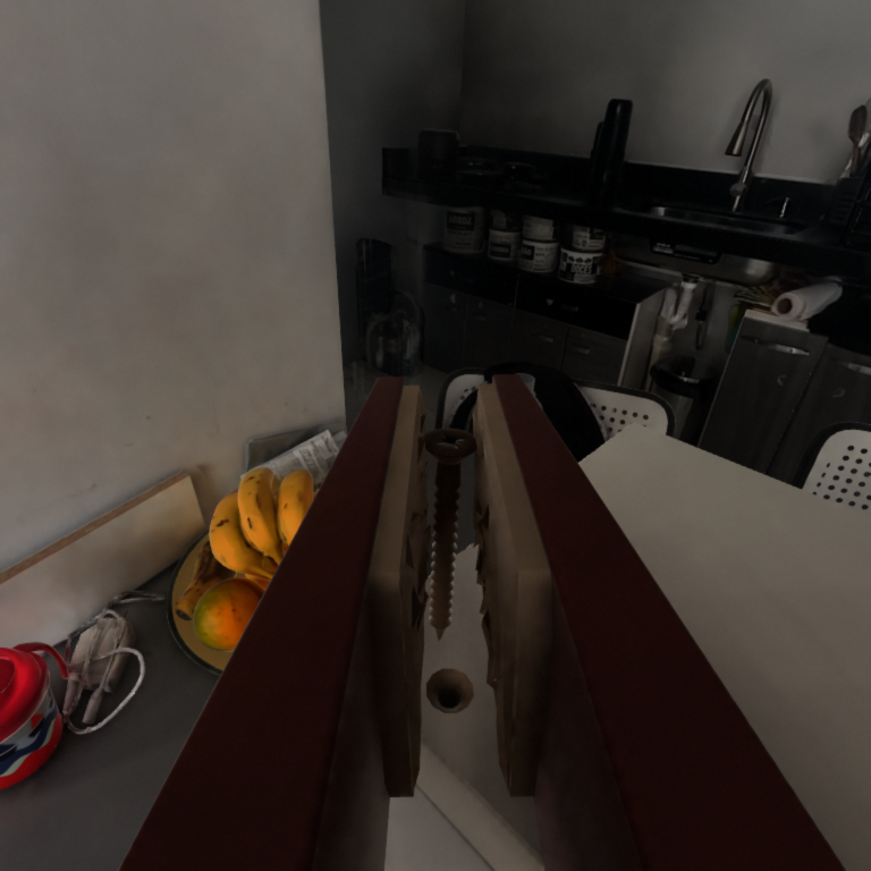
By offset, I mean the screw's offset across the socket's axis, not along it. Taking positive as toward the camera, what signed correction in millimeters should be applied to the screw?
+4 mm

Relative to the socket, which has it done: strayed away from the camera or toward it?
away

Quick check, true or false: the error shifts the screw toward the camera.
False

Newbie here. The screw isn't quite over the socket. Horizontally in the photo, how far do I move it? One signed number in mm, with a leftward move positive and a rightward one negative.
-2 mm

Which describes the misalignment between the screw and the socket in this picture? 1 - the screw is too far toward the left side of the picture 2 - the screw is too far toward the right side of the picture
1

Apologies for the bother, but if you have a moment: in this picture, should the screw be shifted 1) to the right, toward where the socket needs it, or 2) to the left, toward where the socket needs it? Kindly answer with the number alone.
1

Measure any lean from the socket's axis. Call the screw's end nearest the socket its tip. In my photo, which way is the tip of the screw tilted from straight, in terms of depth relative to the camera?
Toward the camera
